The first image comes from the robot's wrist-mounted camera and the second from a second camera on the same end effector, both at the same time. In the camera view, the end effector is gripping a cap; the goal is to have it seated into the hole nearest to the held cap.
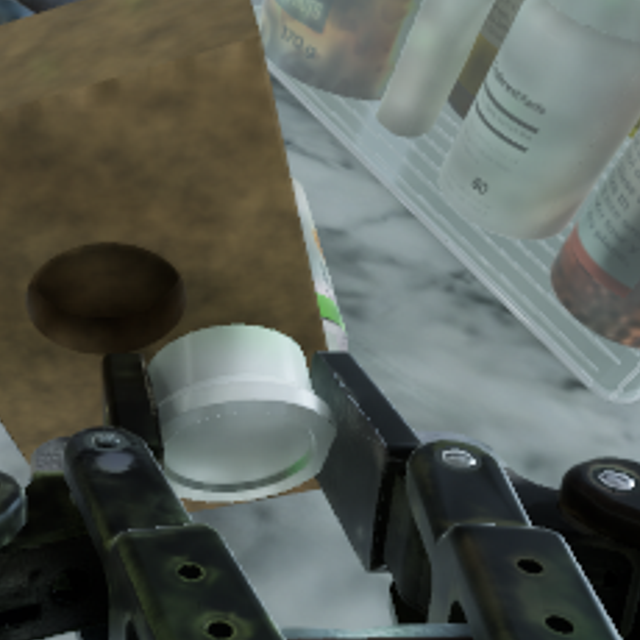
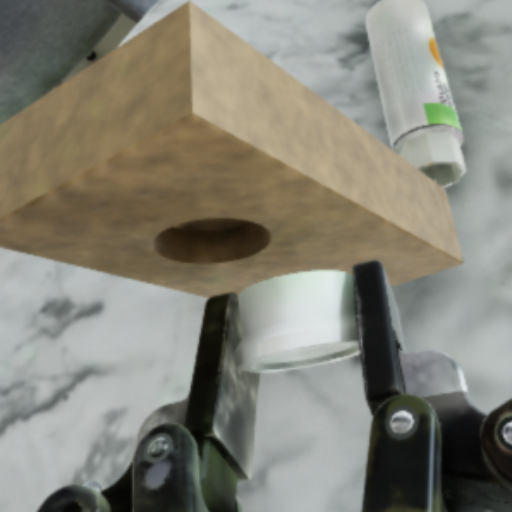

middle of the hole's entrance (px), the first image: x=106, y=302
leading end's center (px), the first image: x=224, y=373
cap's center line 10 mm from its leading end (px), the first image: x=231, y=420
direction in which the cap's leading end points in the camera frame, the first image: [-0.03, -0.77, 0.64]
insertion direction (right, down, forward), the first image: [-0.01, -0.72, 0.69]
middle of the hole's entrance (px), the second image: x=213, y=242
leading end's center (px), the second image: x=296, y=288
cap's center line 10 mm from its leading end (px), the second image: x=302, y=328
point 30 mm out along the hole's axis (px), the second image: x=218, y=358
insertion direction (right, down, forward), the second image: [-0.13, -0.86, 0.49]
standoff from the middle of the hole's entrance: 16 mm
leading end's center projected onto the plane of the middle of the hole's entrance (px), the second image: x=290, y=227
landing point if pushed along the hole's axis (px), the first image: x=214, y=307
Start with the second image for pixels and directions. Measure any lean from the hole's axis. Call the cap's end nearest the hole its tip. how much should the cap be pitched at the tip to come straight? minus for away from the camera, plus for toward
-3.8°
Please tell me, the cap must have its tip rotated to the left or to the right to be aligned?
To the right.
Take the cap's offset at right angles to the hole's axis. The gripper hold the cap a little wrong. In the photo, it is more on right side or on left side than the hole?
Right side
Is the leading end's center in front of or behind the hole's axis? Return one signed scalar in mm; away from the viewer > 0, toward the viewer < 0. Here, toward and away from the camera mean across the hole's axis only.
-6
